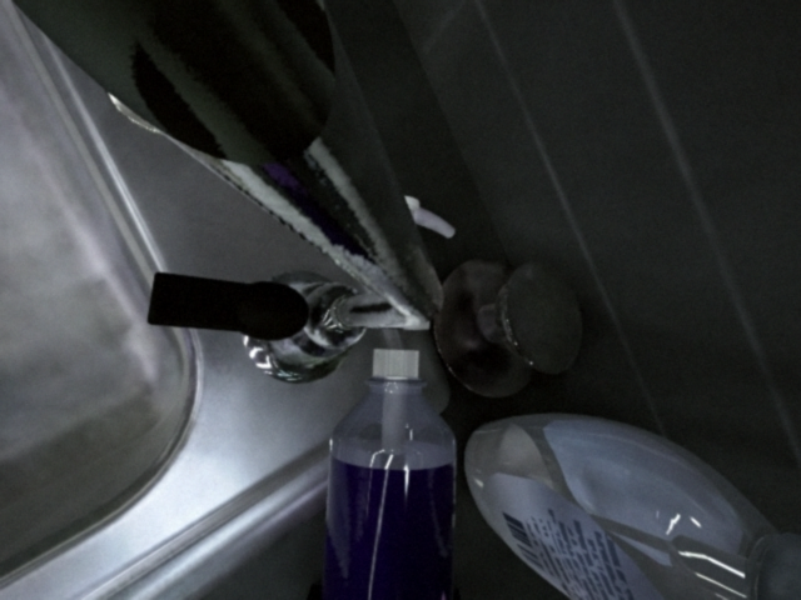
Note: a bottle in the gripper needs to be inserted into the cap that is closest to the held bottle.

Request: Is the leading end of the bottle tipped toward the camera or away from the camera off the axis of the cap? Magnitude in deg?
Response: Away, 1 deg
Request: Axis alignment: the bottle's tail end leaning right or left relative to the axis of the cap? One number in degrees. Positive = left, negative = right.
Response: 0
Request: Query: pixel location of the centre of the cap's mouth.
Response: [397, 328]
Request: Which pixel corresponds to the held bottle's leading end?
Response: [397, 349]
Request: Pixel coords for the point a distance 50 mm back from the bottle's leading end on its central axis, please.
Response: [391, 483]
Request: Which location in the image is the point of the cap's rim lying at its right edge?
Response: [423, 329]
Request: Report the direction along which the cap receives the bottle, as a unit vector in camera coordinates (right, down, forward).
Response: [0.04, -0.99, 0.10]
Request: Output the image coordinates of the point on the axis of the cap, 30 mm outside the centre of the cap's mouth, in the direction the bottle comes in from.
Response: [394, 407]
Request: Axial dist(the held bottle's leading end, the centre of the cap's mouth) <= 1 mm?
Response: No
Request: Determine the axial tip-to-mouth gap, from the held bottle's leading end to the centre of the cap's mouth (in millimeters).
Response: 8 mm
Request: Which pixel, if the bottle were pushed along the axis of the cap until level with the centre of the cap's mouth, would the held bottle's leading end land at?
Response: [398, 328]
